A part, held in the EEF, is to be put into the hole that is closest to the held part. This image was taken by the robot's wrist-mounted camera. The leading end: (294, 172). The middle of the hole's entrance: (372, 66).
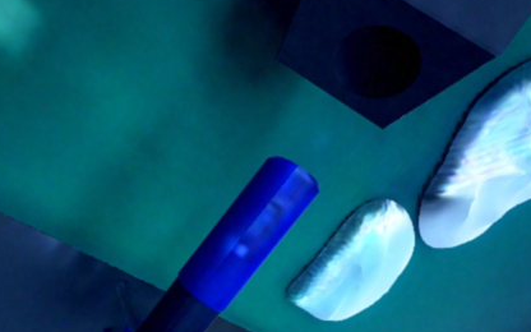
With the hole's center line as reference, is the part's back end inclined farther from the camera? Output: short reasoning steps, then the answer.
If it were straight, the part would be seen about 65° from end-on
It's seen about 76° from end-on
Its back end leans 76 - 65 = 11° farther from the camera, so its leading end points closer to the camera
Final answer: yes

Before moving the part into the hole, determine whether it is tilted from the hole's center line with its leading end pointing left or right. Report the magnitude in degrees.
1° right

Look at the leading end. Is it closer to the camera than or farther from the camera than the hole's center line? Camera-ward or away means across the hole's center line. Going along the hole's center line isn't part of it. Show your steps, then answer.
Leading end at (294, 172), hole at (372, 66)
Gap along the axis ≈ 31.6 mm
Pushed straight in, it lands at (364, 79)
Its miss has a component of 15.6 px farther from the camera
Scale that way ≈ 3.48 px/mm
Offset = 15.6 / 3.48 = 4.5 mm
Final answer: farther

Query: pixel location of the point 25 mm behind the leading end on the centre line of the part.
(237, 245)

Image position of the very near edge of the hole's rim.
(399, 29)

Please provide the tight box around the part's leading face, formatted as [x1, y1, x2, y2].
[269, 153, 322, 190]

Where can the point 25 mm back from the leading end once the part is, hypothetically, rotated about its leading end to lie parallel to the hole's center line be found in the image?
(239, 246)

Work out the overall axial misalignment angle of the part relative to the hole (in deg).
10

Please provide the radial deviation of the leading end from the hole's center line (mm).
4.5
